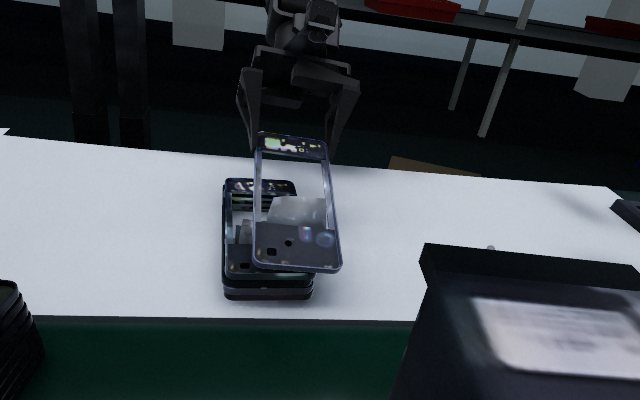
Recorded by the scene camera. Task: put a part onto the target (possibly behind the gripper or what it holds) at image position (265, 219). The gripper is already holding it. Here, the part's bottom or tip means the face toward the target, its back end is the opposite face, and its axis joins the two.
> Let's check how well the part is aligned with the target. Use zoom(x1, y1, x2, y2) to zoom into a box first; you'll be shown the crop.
zoom(180, 60, 440, 320)
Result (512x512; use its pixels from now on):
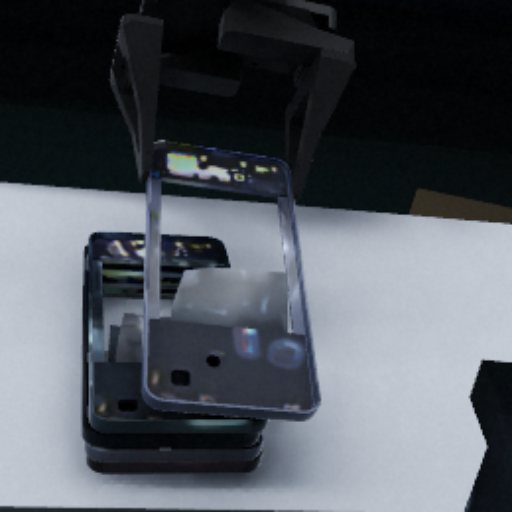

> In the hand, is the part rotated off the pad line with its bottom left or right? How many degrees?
Can't tell exactly from this view: somewhere between 12° left and 20° right. A closer look or another angle would help.

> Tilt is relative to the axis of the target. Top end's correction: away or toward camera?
away

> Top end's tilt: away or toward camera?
toward

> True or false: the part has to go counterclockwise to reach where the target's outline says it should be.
True.

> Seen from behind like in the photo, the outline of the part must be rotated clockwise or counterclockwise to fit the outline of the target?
counterclockwise

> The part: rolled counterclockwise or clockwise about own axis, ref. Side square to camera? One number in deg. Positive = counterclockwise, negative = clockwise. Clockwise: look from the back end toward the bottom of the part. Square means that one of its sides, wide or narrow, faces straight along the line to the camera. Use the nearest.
16

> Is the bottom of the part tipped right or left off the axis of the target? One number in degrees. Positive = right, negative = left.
-6

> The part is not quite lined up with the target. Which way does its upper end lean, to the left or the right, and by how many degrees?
To the right, 6°

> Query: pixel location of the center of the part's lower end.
(223, 271)

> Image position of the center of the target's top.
(168, 314)

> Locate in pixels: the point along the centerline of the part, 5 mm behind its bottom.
(226, 264)

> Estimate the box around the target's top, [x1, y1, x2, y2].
[87, 231, 274, 423]

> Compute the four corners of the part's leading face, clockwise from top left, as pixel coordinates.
(147, 148), (285, 169), (318, 424), (140, 409)

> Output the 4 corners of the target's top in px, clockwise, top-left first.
(87, 231), (223, 238), (274, 423), (88, 422)

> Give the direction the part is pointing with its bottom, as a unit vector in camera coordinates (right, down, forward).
[-0.26, 0.66, 0.71]

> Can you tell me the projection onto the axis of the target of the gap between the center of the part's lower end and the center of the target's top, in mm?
27.9 mm

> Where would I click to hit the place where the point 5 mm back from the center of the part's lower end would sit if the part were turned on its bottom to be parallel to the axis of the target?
(225, 262)

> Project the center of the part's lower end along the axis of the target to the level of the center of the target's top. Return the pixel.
(216, 319)
